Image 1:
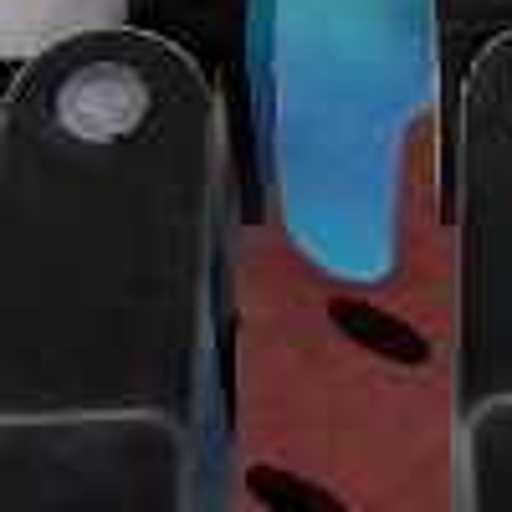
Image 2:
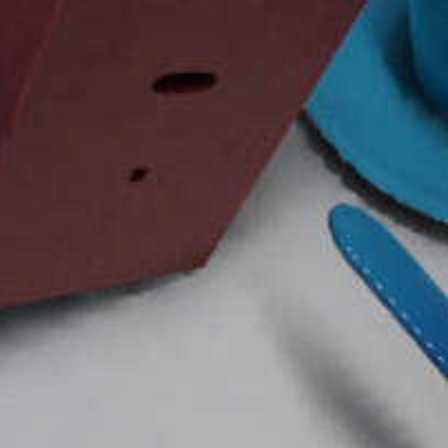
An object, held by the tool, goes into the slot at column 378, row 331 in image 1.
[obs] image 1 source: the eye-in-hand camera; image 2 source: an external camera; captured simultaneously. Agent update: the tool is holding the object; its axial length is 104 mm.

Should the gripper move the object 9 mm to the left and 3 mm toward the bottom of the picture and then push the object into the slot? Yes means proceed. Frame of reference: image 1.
No. That move goes the wrong way. Tilt the object's back end 8° to the right and 11° toward the bottom of the picture, pivoting on its leading end. Shift the object 9 mm to the right and 3 mm toward the bottom of the picture. Then slide it straight in.

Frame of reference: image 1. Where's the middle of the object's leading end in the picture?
(338,266)

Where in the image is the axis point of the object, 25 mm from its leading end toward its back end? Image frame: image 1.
(339,177)

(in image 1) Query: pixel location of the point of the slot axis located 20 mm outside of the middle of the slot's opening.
(408,310)

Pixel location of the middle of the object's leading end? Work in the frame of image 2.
(335,207)

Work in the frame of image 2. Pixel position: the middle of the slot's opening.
(185,83)

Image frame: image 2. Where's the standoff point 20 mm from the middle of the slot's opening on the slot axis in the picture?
(253,173)

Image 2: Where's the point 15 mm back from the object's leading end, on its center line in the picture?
(398,282)

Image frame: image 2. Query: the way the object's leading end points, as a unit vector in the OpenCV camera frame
[-0.63, -0.76, 0.14]

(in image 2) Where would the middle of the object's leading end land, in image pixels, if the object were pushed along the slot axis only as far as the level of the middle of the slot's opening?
(232,76)

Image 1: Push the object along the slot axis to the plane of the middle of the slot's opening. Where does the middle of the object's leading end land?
(300,301)

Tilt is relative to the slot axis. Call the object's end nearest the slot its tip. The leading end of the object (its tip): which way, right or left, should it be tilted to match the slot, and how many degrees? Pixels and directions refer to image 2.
Right, 2°

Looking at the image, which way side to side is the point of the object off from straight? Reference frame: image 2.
Left
